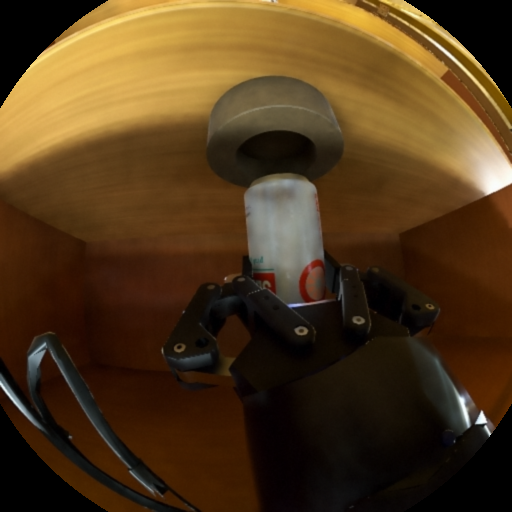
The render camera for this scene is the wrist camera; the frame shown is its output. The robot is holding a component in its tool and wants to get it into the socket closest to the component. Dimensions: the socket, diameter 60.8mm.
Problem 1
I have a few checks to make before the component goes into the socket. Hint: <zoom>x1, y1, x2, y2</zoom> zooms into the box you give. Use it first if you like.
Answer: <zoom>90, 80, 400, 390</zoom>
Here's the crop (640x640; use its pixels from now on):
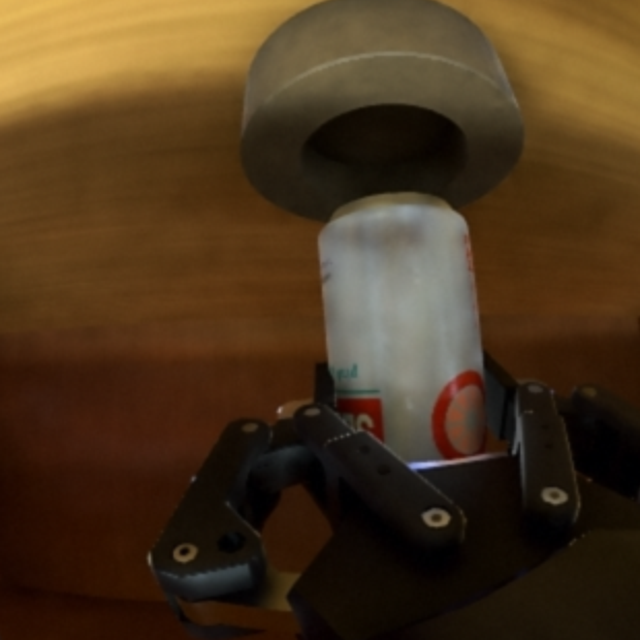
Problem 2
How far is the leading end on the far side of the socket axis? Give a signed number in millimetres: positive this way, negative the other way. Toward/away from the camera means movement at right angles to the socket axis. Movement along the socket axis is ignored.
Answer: 21
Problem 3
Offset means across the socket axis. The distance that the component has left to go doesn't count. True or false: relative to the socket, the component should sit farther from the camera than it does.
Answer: False
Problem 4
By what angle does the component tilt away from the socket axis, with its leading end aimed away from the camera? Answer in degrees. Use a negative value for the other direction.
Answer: -10.5
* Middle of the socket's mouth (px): (385, 162)
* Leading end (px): (390, 213)
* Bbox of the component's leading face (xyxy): [330, 190, 450, 231]
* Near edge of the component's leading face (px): (387, 191)
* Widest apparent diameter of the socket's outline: 171 px
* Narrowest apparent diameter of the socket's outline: 100 px
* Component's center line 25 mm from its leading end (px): (397, 275)
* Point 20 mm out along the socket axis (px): (391, 208)
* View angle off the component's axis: 71.0°
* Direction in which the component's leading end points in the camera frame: [-0.09, -1.00, -0.01]
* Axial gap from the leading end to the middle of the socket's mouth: 10 mm
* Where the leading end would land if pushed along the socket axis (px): (387, 192)
